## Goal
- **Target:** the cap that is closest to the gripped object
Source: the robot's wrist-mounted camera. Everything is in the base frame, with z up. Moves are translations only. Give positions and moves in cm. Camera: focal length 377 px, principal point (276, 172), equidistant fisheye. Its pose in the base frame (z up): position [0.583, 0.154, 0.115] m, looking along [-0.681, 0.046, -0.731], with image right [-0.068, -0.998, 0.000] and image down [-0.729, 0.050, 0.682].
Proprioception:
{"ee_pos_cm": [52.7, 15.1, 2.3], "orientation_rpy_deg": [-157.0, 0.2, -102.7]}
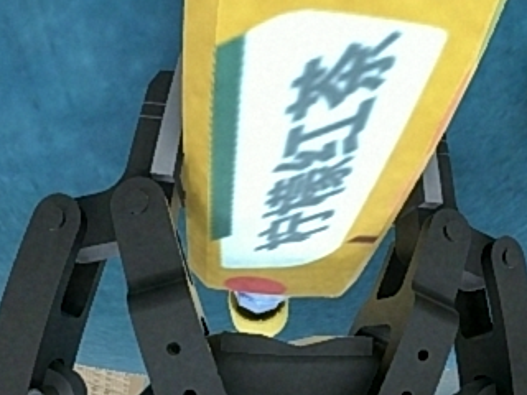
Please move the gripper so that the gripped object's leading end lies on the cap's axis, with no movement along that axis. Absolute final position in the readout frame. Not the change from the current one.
[52.7, 15.1, 2.4]
